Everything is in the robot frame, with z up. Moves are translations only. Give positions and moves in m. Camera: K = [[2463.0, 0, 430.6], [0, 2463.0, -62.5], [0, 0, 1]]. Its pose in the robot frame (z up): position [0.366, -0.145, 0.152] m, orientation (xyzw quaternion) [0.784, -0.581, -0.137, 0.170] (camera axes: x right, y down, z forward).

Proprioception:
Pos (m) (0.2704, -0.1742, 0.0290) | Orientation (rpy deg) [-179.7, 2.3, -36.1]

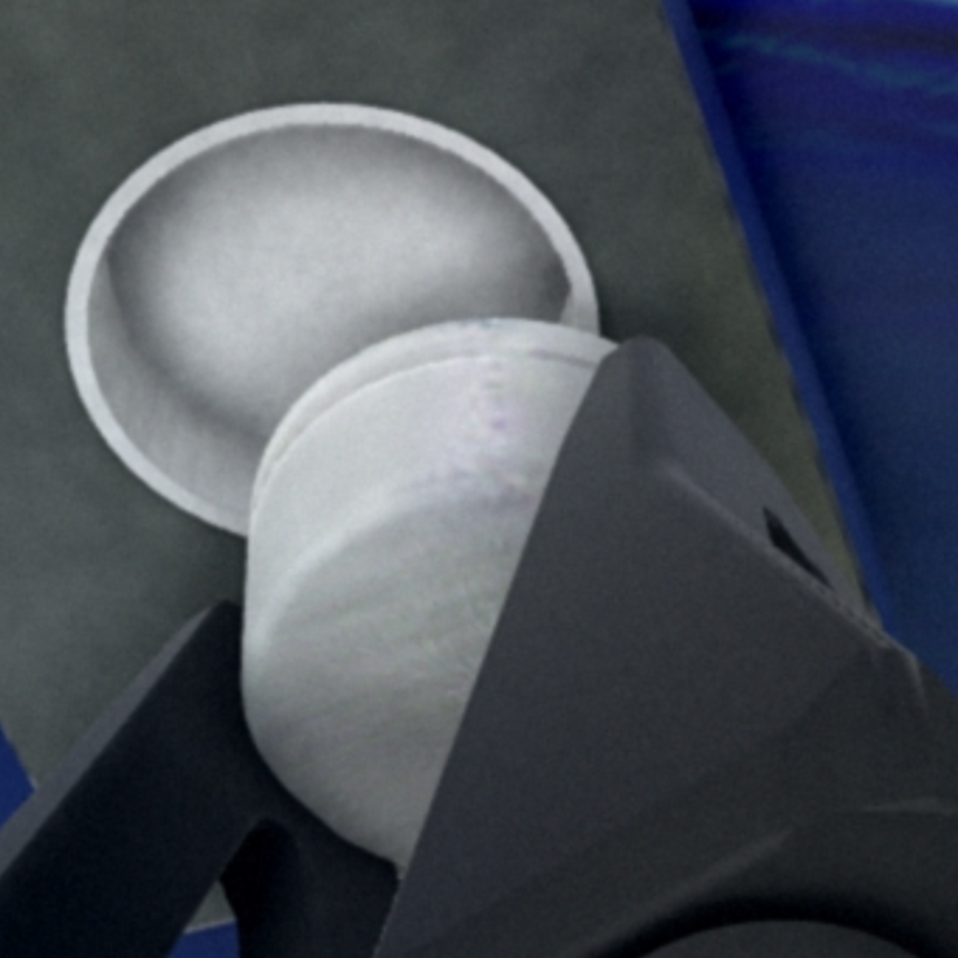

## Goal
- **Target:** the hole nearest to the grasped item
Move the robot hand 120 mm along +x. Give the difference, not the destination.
(0.1200, 0.0000, 0.0000)

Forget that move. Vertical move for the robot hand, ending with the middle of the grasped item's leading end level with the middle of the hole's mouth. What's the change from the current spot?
(0.0000, 0.0000, -0.0049)
